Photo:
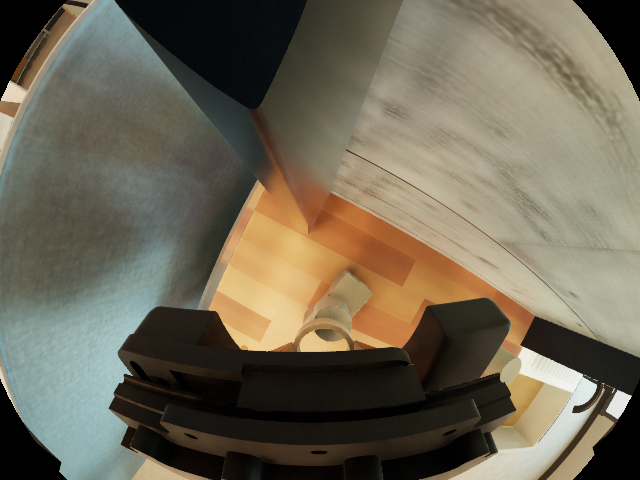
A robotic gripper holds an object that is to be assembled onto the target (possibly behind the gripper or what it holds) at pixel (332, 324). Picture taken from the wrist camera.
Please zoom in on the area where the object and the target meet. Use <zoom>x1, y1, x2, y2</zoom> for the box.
<zoom>280, 270, 380, 370</zoom>
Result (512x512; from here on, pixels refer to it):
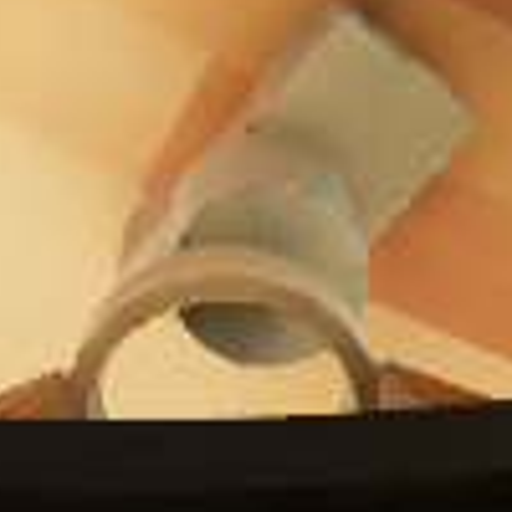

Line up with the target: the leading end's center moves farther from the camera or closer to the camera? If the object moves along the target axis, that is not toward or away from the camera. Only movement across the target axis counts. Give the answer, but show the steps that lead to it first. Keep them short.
Leading end at [222, 385], target at [270, 279]
Gap along the axis ≈ 12.0 mm
Pushed straight on, it lands at [221, 348]
Its miss has a component of 64.6 px farther from the camera
Scale that way ≈ 6.25 px/mm
Offset = 64.6 / 6.25 = 10.3 mm
=> Closer

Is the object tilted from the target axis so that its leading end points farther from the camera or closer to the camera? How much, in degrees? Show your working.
If it were straight, the object would be seen about 27° from end-on
It's seen about 20° from end-on
Its back end leans 27 - 20 = 7° closer to the camera, so its leading end points farther from the camera
=> Farther, 7 degrees

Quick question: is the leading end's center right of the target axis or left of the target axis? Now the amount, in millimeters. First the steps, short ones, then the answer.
Leading end at [222, 385], target at [270, 279]
Gap along the axis ≈ 12.0 mm
Pushed straight on, it lands at [221, 348]
Its miss has a component of 55.5 px left
Scale that way ≈ 6.99 px/mm
Offset = 55.5 / 6.99 = 7.9 mm
=> Left, 7.9 mm
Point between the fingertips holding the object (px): [216, 394]
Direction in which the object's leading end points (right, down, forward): [0.01, 0.09, 1.00]
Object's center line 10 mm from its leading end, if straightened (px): [224, 419]
